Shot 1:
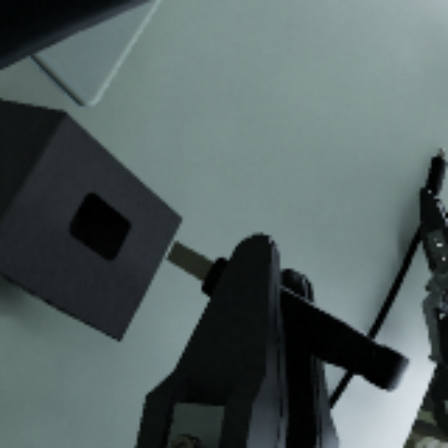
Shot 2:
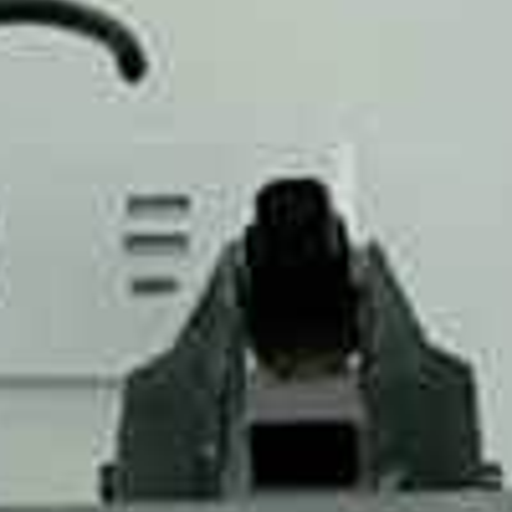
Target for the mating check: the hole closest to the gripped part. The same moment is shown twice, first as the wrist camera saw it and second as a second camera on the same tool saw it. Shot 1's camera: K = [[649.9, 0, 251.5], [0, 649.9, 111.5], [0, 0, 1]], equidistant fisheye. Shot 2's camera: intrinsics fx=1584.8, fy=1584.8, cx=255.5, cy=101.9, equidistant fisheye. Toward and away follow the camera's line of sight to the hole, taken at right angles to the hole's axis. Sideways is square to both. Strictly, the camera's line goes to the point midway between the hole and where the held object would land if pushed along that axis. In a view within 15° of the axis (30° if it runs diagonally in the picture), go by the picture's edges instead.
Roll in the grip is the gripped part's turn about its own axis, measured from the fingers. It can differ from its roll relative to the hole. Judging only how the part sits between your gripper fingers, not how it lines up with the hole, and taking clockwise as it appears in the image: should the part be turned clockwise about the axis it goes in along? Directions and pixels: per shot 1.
Yes

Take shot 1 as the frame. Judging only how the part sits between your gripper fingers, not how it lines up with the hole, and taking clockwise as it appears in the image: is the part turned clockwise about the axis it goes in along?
No

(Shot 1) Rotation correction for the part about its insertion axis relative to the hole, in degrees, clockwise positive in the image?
+8

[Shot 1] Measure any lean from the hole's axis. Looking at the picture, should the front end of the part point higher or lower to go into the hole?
lower

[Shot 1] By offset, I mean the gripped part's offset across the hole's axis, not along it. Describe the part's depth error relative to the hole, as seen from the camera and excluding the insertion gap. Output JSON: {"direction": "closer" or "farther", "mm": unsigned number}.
{"direction": "farther", "mm": 1.6}

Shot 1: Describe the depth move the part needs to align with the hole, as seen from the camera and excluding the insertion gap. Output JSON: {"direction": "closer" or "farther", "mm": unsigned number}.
{"direction": "closer", "mm": 1.6}

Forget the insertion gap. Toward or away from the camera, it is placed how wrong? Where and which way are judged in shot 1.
Too far away from the camera

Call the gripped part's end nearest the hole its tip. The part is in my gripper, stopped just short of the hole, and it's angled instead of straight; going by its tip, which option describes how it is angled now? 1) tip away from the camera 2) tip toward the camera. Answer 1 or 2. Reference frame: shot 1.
1

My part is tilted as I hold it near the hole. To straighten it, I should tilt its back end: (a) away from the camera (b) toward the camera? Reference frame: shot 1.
a

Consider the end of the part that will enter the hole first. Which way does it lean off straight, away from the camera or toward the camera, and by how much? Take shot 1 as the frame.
Away from the camera, 2°
